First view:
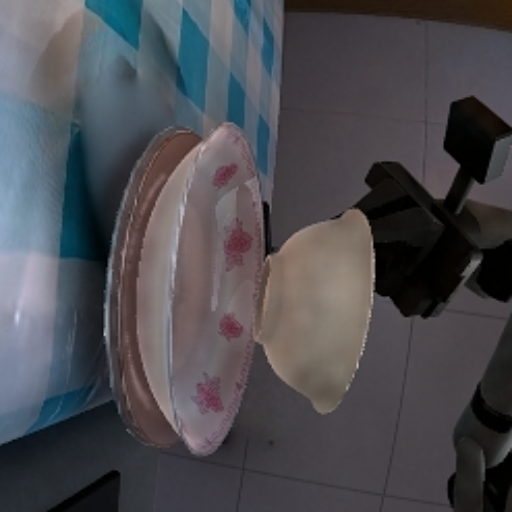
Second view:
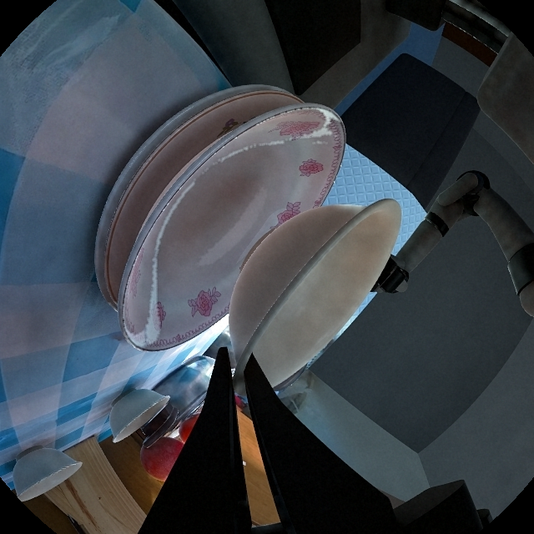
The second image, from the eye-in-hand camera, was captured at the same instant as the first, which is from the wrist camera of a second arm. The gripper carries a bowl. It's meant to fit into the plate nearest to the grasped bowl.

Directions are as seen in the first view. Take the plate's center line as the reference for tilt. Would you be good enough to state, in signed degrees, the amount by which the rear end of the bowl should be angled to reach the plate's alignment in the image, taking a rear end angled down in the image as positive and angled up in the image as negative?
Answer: -3°
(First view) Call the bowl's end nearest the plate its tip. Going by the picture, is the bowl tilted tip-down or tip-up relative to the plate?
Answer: tip-up
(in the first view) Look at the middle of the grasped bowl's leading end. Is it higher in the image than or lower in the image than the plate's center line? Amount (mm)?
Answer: 3 mm lower
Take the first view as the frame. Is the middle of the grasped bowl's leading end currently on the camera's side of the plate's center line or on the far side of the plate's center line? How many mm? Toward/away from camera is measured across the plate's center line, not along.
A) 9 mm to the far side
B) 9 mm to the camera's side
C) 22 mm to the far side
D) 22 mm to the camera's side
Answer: A
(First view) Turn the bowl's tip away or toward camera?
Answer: away
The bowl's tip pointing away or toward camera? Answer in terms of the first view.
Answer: toward
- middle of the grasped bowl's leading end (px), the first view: (262,297)
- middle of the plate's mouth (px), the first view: (229,288)
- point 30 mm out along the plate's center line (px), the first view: (284,294)
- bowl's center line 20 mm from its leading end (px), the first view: (297,303)
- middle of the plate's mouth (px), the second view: (254,249)
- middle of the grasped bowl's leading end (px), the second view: (274,262)
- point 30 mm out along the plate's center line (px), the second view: (291,281)
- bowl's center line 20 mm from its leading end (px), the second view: (300,283)
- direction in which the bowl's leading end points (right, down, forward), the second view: [-0.65, -0.56, 0.52]
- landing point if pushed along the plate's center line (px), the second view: (252,243)
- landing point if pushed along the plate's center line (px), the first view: (233,294)
